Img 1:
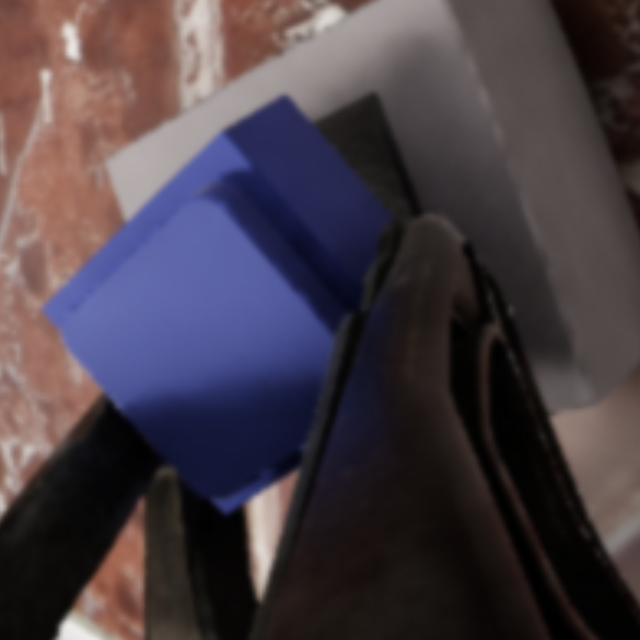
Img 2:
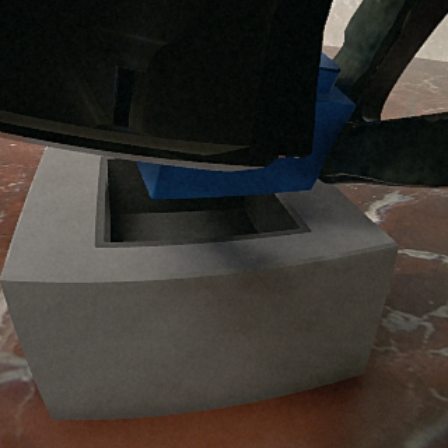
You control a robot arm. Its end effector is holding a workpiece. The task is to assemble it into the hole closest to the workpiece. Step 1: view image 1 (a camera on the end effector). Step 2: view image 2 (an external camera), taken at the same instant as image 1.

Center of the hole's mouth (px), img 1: (317, 272)
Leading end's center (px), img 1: (282, 275)
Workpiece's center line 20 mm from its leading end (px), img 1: (220, 344)
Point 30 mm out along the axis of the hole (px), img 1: (160, 327)
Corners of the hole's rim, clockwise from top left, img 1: (191, 197), (371, 106), (465, 361), (271, 414)
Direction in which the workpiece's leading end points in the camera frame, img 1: [0.34, -0.37, 0.86]
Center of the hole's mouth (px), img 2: (189, 191)
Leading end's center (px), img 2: (204, 138)
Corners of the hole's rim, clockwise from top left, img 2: (106, 158), (247, 156), (301, 228), (104, 242)
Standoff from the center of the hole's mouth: 10.7 mm
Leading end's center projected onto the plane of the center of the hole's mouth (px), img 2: (202, 188)
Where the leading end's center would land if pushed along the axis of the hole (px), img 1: (331, 259)

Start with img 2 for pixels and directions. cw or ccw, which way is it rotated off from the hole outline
ccw

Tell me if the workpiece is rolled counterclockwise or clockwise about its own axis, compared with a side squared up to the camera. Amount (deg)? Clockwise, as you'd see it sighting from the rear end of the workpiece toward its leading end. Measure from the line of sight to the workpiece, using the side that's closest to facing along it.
Counterclockwise, 34.0°

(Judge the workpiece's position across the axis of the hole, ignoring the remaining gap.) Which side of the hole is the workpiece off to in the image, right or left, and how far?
Right, 2.6 mm

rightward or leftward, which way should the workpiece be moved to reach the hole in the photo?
leftward

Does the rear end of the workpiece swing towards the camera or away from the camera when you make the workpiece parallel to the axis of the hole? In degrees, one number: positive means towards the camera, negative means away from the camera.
-12.0

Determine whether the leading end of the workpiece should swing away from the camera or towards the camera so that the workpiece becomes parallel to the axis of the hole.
Towards

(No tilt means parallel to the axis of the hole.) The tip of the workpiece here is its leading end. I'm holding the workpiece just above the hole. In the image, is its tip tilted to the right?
No

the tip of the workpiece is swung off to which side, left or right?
left

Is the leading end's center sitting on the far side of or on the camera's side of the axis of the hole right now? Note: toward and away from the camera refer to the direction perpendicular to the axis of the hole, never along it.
Far side

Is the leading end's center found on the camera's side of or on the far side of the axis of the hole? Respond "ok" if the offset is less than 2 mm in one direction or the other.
ok

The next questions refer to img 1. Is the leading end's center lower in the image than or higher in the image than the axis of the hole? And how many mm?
Higher, 1.1 mm

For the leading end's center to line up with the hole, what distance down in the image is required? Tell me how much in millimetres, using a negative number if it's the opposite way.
1.1

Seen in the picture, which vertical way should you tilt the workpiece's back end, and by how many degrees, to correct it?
Up, 13.8°

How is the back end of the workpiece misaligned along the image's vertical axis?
Tilted down
